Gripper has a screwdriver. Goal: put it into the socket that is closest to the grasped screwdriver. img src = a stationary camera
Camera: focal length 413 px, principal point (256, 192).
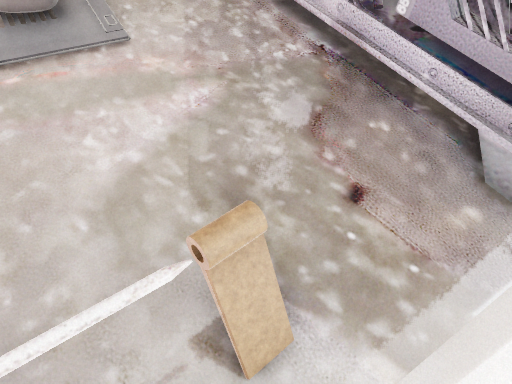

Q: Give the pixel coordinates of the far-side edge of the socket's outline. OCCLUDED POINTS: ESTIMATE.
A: (194, 255)
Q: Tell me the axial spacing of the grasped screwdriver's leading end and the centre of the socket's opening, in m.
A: 0.004
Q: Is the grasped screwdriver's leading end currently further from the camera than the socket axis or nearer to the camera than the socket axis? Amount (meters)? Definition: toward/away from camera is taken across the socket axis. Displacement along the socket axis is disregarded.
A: 0.005 m nearer
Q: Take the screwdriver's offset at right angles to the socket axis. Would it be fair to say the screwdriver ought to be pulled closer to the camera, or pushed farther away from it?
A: pushed
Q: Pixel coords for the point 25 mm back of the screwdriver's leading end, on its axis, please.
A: (119, 299)
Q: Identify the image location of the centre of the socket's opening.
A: (197, 253)
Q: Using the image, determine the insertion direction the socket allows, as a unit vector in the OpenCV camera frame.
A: [0.75, -0.46, 0.48]
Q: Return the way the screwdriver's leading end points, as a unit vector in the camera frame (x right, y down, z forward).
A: [0.79, -0.39, 0.48]
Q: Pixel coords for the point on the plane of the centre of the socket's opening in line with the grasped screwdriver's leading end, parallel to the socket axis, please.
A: (202, 253)
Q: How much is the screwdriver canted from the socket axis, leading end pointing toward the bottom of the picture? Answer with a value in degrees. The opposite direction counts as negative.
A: 4
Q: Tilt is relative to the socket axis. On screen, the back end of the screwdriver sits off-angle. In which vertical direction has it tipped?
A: Up
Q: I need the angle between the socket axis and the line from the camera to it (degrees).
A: 73
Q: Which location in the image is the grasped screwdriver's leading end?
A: (191, 260)
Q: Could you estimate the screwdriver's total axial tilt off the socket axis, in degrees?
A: 4
